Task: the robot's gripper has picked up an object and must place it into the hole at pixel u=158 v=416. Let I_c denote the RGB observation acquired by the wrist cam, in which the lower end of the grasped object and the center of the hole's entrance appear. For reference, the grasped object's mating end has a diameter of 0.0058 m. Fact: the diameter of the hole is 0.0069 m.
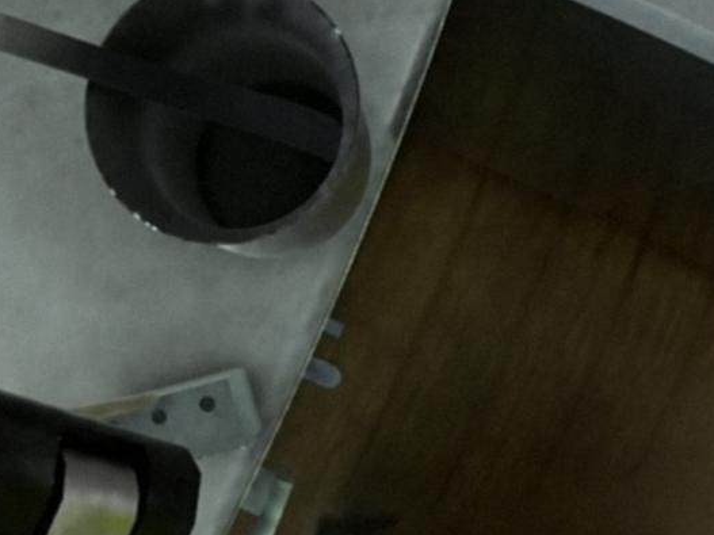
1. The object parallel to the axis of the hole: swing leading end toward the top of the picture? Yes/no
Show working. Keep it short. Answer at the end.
Leading end at [152, 398]
50 mm back along its center line: [108, 408]
If it were straight, that would be at [118, 418]
The difference has a component of 9.3 px toward the top of the picture
At about 2.67 px/mm, that's 9.3 / 2.67 = 3.5 mm
Its rear end leans asin(3.5 / 50) = 4° that way, so its leading end points toward the bottom of the picture
Answer: yes
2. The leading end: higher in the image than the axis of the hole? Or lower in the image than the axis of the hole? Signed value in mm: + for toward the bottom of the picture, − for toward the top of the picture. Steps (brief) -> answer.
Leading end at [152, 398], hole at [158, 416]
Gap along the axis ≈ 0.6 mm
Pushed straight in, it lands at [153, 398]
Its miss has a component of 18.3 px toward the top of the picture
Scale that way ≈ 2.33 px/mm
Offset = 18.3 / 2.33 = 7.9 mm
Answer: -7.9
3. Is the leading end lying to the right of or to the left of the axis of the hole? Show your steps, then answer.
Leading end at [152, 398], hole at [158, 416]
Gap along the axis ≈ 0.6 mm
Pushed straight in, it lands at [153, 398]
Its miss has a component of 5.9 px to the left
Scale that way ≈ 2.3 px/mm
Offset = 5.9 / 2.3 = 2.6 mm
Answer: left
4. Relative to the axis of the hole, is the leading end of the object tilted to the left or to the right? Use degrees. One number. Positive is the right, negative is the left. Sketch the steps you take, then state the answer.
Leading end at [152, 398]
50 mm back along its center line: [108, 408]
If it were straight, that would be at [118, 418]
The difference has a component of 10.2 px to the left
At about 2.61 px/mm, that's 10.2 / 2.61 = 3.9 mm
Its rear end leans asin(3.9 / 50) = 4° that way, so its leading end points to the right
Answer: 4
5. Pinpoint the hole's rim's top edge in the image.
[159, 408]
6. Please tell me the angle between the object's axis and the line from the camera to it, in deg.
20
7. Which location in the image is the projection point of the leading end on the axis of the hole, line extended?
[158, 416]
